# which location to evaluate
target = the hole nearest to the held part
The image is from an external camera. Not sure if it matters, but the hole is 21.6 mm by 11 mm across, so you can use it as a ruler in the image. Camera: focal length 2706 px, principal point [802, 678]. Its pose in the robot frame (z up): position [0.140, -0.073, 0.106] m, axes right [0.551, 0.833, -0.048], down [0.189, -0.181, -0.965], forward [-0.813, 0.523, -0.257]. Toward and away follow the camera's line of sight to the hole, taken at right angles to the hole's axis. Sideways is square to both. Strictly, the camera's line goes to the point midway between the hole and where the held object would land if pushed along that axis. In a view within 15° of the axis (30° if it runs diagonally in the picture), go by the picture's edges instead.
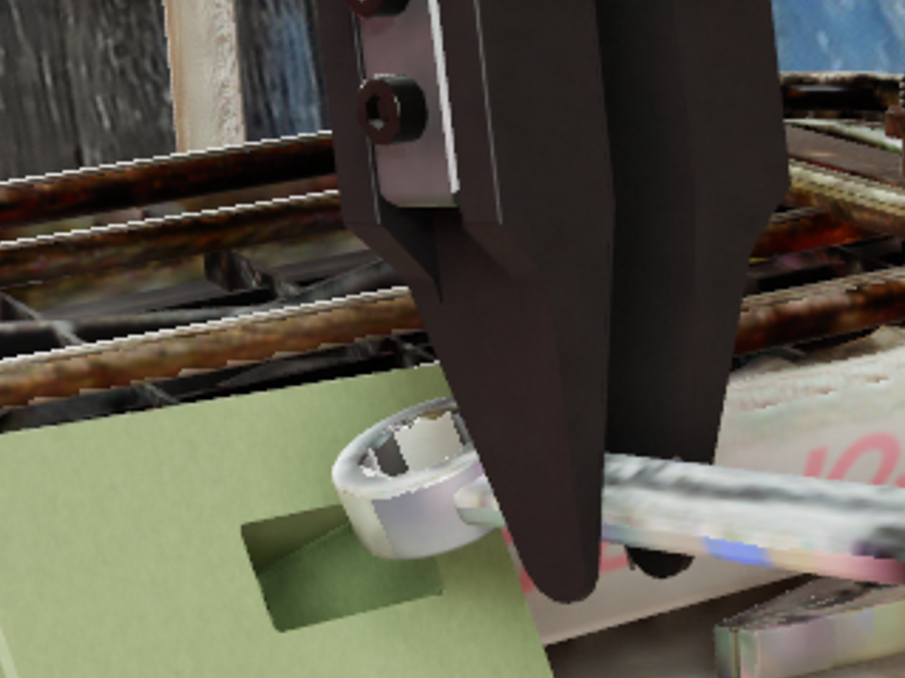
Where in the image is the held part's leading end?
[371, 467]
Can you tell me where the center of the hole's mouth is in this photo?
[345, 559]
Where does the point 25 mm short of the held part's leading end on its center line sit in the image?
[557, 488]
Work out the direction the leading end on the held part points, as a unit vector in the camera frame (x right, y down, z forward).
[-0.77, -0.12, 0.63]
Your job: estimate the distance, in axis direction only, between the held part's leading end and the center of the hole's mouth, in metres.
0.008
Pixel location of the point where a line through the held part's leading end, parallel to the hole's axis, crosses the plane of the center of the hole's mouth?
[325, 494]
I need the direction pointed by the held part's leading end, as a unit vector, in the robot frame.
[-0.96, -0.29, -0.01]
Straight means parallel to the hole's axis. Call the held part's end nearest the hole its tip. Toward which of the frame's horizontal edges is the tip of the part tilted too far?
Toward the top edge
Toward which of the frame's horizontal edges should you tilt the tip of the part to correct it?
Toward the bottom edge
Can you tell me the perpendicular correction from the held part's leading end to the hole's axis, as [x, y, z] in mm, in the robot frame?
[2.7, 0.3, -6.1]
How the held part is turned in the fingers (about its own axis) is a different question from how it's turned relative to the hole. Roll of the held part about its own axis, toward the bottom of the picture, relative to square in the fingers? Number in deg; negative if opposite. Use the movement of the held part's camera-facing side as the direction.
22
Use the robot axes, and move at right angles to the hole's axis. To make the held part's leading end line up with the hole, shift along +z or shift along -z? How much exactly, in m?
0.006 m -z
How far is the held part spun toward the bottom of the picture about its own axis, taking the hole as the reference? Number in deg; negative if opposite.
23
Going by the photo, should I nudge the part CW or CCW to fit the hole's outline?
Nudge it 23° CW.
